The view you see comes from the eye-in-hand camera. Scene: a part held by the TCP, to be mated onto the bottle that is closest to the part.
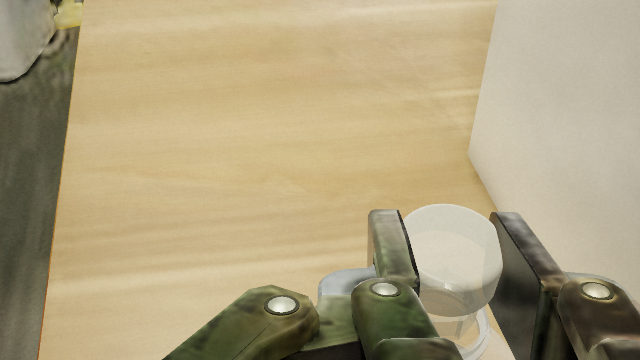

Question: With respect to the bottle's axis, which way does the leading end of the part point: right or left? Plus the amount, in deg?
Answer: left, 1°
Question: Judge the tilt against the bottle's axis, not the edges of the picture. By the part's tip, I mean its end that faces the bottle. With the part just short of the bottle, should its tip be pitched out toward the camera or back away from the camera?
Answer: Out toward the camera
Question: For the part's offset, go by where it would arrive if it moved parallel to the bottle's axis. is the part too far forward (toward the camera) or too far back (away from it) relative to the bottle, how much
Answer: too far forward, 5.7 mm
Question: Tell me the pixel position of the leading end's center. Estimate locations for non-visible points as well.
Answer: [443, 271]
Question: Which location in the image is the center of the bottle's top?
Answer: [440, 292]
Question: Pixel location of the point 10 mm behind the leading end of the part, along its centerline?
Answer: [450, 245]
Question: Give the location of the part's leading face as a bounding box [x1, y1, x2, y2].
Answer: [390, 230, 497, 316]
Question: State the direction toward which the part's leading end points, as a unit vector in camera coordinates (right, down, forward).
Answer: [-0.02, 0.70, 0.72]
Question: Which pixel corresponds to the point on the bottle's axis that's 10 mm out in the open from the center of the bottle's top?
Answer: [445, 265]
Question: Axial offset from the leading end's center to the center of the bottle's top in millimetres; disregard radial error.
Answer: 13.9 mm
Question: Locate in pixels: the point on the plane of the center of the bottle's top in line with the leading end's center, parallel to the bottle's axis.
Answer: [436, 308]
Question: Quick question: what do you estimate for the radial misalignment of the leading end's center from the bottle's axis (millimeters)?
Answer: 5.7 mm
